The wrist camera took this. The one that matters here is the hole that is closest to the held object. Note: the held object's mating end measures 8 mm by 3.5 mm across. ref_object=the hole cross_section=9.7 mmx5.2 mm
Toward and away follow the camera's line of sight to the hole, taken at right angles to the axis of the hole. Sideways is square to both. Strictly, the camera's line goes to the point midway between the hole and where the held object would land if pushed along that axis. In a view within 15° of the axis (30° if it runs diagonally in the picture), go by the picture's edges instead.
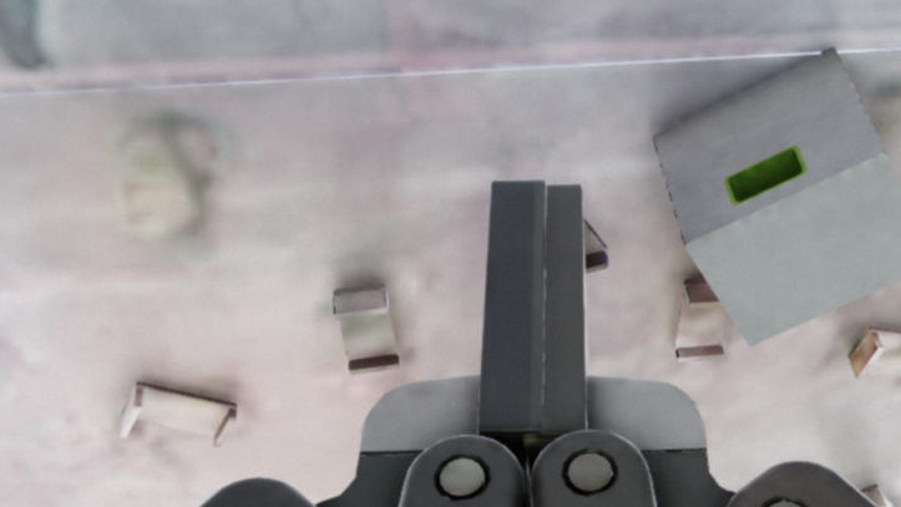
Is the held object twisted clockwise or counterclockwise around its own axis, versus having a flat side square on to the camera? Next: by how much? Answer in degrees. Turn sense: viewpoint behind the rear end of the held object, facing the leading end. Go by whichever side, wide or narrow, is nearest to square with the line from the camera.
32° clockwise

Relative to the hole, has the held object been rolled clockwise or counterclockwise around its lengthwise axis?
clockwise

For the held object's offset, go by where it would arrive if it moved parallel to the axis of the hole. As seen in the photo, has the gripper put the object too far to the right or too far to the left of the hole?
It has put it too far to the left.

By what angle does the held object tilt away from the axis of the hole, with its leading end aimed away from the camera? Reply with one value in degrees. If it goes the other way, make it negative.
+8

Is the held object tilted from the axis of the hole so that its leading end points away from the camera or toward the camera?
away

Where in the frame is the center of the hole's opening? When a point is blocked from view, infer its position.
(765, 175)

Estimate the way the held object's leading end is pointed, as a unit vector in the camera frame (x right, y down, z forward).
[0.41, 0.52, 0.75]

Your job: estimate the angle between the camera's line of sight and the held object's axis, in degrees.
40

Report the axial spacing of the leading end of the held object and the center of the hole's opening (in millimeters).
1.8

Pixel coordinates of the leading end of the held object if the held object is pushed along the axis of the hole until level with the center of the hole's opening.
(587, 272)

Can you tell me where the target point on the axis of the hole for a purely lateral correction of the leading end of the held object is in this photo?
(760, 166)
